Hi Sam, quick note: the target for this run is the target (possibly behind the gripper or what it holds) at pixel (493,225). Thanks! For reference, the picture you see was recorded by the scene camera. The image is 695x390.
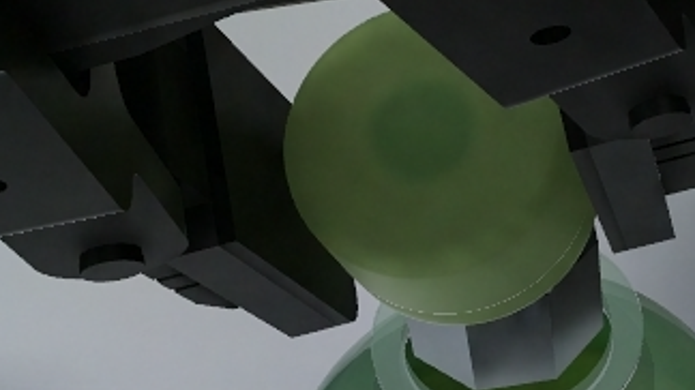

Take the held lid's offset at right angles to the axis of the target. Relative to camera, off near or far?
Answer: Near
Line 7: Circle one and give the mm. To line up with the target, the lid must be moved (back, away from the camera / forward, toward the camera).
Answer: Back, away from the camera, 2.4 mm
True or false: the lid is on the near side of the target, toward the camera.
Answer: True
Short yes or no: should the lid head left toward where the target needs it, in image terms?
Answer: No
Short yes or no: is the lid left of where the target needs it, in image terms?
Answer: Yes
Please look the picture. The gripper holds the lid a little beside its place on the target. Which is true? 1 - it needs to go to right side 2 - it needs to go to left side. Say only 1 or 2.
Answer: 1
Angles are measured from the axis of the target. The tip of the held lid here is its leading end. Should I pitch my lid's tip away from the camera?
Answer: No.
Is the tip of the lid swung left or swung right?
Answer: It's swung right.
